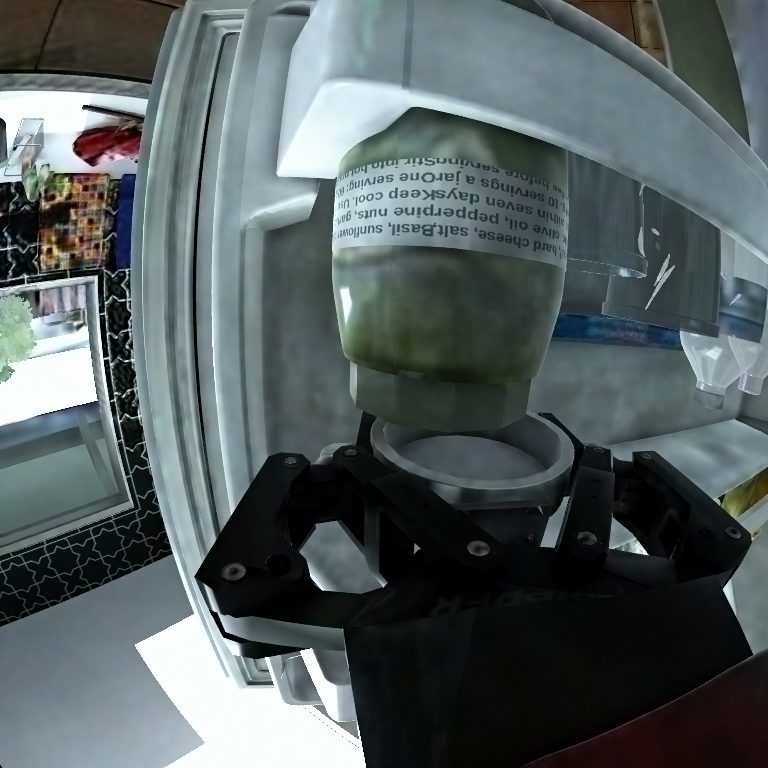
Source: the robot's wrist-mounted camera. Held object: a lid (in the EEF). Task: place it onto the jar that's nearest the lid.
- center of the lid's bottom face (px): (474,432)
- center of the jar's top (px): (438,397)
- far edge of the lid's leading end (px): (473,398)
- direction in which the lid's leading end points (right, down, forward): [0.03, -0.95, -0.30]
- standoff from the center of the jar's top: 0.0078 m
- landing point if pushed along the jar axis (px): (477,411)
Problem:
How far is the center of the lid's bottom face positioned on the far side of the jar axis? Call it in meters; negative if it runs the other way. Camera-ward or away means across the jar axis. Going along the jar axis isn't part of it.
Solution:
-0.0110
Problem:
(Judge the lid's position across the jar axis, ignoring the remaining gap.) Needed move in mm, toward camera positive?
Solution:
-11.0 mm
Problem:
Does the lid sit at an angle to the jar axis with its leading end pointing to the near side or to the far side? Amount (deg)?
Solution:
near side, 1°
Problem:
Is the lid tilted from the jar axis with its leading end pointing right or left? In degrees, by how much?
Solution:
left, 1°
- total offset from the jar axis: 0.0185 m
